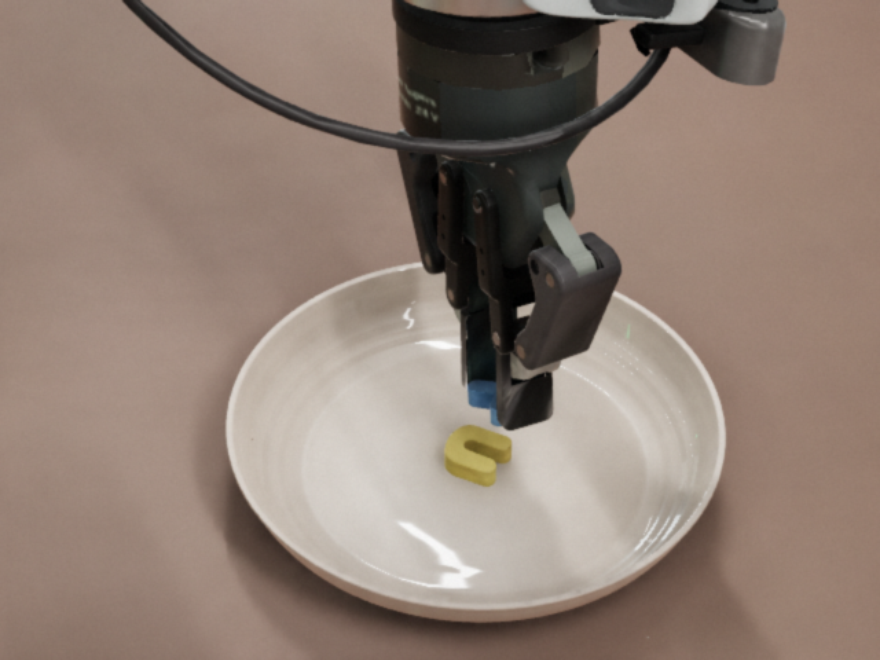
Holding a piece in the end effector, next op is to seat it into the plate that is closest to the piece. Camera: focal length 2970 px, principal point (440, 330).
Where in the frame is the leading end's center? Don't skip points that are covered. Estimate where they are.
(506, 405)
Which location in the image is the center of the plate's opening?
(475, 424)
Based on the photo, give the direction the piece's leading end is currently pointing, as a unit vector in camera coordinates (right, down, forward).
[0.05, 0.84, 0.54]
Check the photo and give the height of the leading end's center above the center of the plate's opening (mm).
7.5
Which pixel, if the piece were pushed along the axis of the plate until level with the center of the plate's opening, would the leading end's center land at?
(506, 419)
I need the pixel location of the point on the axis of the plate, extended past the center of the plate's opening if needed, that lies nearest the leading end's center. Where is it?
(476, 410)
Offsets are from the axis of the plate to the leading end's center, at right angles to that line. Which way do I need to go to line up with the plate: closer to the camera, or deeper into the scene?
Closer to the camera.
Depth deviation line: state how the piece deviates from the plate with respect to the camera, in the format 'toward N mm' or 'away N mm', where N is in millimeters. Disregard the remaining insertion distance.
away 3.1 mm
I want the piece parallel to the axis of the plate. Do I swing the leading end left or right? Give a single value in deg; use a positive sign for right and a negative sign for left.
-4
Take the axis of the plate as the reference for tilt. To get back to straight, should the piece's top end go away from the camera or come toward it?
Toward
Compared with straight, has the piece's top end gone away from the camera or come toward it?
Away
